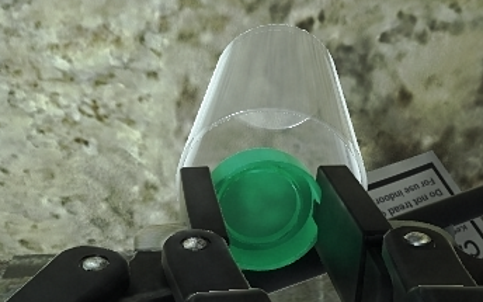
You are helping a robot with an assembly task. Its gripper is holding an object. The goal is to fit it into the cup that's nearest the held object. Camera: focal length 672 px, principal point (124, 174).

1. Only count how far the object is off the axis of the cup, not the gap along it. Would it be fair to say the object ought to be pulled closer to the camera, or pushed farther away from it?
pushed

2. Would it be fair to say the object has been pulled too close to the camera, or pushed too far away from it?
pulled

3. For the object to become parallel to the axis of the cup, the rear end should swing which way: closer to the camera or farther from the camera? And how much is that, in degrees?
Farther, 10 deg

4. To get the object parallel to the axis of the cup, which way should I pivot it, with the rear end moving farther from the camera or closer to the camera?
Farther

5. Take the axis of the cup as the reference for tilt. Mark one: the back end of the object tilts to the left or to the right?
right

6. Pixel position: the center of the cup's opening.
(268, 191)

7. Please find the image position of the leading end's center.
(257, 201)

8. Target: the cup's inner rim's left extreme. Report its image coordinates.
(180, 185)

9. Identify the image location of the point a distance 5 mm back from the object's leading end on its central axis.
(261, 209)

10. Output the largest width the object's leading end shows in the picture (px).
119 px

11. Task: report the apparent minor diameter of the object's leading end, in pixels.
105 px

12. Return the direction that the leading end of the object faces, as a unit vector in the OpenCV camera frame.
[0.01, -0.38, 0.92]

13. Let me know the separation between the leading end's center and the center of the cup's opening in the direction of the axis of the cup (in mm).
16 mm

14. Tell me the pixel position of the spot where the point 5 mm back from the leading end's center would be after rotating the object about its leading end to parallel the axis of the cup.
(256, 212)

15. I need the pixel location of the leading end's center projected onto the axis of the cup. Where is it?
(266, 225)

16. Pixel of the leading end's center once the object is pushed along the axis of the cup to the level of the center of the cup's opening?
(260, 168)
